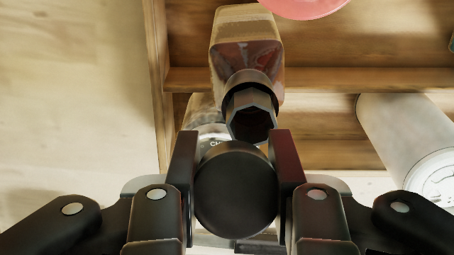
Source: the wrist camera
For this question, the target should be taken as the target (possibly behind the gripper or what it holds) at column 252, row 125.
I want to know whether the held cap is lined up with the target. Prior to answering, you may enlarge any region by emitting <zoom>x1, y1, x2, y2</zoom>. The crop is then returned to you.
<zoom>130, 35, 350, 255</zoom>
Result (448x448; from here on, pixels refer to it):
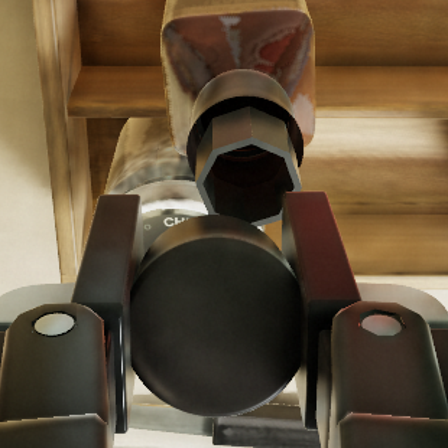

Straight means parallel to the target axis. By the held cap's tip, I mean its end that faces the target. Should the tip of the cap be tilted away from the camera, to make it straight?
No

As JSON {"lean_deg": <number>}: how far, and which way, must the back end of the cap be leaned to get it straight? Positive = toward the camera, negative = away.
{"lean_deg": -19}

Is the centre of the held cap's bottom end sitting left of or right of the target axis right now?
left

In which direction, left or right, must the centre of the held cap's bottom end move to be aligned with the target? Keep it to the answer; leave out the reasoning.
right

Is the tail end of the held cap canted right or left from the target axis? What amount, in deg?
right, 1°
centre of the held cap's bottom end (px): (213, 291)
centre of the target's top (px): (249, 185)
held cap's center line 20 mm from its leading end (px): (215, 330)
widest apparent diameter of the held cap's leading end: 157 px
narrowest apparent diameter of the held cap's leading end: 151 px
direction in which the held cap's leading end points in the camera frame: [0.01, -0.16, 0.99]
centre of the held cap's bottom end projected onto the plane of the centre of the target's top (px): (213, 186)
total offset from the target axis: 7.2 mm
